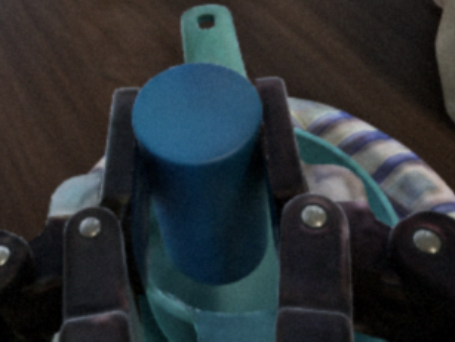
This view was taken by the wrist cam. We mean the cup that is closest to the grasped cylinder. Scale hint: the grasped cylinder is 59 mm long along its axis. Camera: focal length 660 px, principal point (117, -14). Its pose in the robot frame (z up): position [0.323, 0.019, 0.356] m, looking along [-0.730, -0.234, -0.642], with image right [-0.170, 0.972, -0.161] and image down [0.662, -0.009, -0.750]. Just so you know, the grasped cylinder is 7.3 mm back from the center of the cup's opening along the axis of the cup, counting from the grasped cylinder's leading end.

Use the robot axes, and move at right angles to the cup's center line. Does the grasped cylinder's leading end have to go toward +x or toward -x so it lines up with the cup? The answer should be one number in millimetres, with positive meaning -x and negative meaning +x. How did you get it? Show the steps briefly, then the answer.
Move to the right ≈ 9.3 mm, along [-0.13, 0.99, 0.00]
Move away from the viewer ≈ 1.7 mm, along [-0.99, -0.13, 0.00]
x: 9.3 × -0.13 + 1.7 × -0.99 = -2.9 mm
=> +2.9

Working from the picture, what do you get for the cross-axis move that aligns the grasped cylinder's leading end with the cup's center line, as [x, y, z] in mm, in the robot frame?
[-2.9, 9.0, 0.0]

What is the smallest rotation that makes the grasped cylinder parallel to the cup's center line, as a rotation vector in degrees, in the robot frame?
[0, 0, 0]

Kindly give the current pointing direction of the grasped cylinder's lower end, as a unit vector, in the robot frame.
[-0.01, 0.01, -1.00]

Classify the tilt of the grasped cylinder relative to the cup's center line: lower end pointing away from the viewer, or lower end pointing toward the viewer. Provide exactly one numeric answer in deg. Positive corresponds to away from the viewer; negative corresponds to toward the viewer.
0

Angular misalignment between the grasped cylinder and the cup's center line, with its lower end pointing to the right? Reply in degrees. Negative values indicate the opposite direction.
0

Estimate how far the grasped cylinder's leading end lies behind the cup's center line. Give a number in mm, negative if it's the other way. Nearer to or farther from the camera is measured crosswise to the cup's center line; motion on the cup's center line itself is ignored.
-1.7

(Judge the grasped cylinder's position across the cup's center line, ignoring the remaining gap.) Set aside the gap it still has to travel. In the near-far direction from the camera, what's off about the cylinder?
It's too near the camera.
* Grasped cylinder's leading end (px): (215, 235)
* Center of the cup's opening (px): (248, 240)
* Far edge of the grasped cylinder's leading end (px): (211, 188)
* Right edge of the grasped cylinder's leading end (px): (268, 232)
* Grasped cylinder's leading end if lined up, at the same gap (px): (247, 228)
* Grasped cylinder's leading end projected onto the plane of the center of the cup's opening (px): (217, 247)
